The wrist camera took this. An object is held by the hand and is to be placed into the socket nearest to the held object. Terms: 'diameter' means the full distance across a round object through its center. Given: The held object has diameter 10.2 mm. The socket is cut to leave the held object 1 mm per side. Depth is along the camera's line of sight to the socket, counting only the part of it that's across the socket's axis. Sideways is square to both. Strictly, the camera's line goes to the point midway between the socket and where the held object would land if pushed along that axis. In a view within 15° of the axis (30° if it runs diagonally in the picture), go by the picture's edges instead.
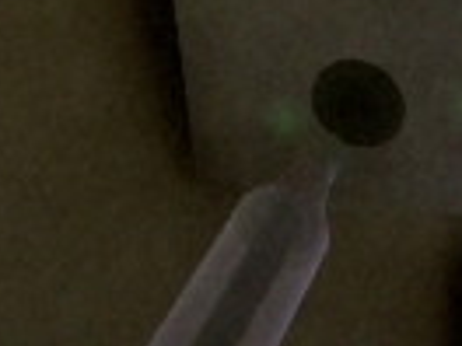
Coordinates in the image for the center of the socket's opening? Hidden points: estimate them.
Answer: [357, 104]
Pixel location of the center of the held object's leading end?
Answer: [325, 151]
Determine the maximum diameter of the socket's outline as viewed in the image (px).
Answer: 99
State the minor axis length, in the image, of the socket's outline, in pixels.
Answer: 83
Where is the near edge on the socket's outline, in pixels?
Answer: [381, 69]
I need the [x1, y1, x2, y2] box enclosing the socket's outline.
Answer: [310, 59, 405, 147]
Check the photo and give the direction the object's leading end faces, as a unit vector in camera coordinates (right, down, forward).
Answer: [0.31, -0.40, 0.86]
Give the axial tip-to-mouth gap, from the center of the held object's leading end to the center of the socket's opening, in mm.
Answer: 12.9
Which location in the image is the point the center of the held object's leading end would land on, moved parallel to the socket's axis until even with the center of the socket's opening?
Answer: [359, 101]
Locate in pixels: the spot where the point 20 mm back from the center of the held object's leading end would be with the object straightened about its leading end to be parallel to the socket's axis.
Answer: [260, 245]
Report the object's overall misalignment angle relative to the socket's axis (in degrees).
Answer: 3
